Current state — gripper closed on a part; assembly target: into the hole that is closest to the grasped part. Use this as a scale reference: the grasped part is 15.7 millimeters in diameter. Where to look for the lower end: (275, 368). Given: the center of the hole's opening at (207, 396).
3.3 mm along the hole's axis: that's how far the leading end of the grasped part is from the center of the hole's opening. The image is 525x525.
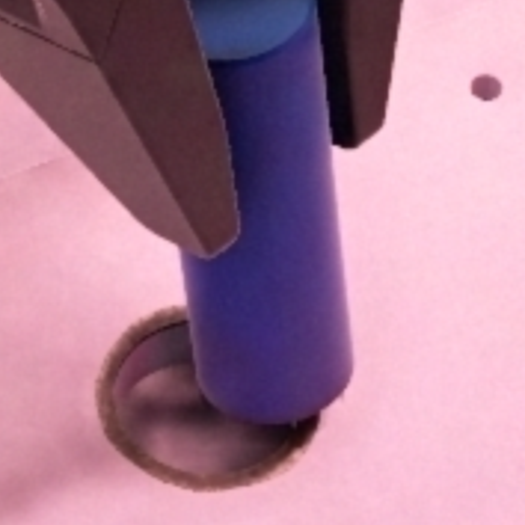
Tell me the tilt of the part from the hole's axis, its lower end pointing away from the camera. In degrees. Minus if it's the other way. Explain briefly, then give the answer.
If it were straight, the part would be seen about 34° from end-on
It's seen about 43° from end-on
Its tail end leans 43 - 34 = 9° farther from the camera, so its lower end points closer to the camera
Answer: -9

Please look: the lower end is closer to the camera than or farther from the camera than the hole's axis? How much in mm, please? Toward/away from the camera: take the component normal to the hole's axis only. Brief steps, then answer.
Lower end at (275, 368), hole at (207, 396)
Gap along the axis ≈ 3.3 mm
Pushed straight in, it lands at (273, 386)
Its miss has a component of 18.0 px farther from the camera
Scale that way ≈ 8.38 px/mm
Offset = 18.0 / 8.38 = 2.1 mm
Answer: 2.1 mm farther

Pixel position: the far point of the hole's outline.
(217, 319)

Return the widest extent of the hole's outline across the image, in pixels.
188

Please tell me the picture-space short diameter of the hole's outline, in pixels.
155

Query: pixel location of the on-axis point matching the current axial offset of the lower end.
(209, 378)
